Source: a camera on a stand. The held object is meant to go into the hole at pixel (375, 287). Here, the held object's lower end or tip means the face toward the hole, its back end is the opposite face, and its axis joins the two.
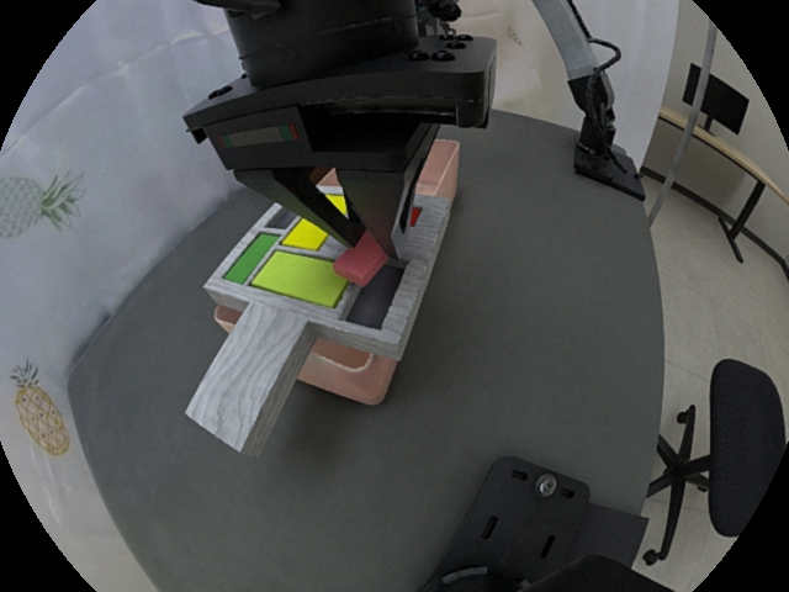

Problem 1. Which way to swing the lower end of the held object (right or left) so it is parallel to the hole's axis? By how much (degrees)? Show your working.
Lower end at [373, 253]
10 mm back along its center line: [370, 239]
If it were straight, that would be at [371, 239]
The difference has a component of 0.2 px left
At about 1.97 px/mm, that's 0.2 / 1.97 = 0.1 mm
Its back end leans asin(0.1 / 10) = 1° that way, so its lower end points right
=> 1 deg left
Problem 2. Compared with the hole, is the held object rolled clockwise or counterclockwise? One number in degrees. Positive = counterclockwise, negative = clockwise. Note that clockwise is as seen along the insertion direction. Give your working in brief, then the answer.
Across its lower end, its midline runs from [359, 248] to [388, 259]
Matched to the hole, that would run from [357, 251] to [390, 256]
So it's rolled about 14° clockwise
=> -14
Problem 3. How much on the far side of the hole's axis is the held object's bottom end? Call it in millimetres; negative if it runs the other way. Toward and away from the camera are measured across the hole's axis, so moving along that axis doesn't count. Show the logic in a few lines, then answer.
Lower end at [373, 253], hole at [375, 287]
Gap along the axis ≈ 5.3 mm
Pushed straight in, it lands at [375, 260]
Its miss has a component of 25.9 px away from the camera
Scale that way ≈ 1.39 px/mm
Offset = 25.9 / 1.39 = 18.6 mm
=> 18.6
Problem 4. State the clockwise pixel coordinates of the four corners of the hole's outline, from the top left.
[372, 252], [409, 259], [380, 330], [336, 318]
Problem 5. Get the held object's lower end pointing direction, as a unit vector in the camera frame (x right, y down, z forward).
[0.09, 0.61, 0.79]
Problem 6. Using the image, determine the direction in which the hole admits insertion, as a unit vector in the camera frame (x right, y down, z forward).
[0.08, 0.61, 0.79]
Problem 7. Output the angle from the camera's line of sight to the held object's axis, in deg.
47
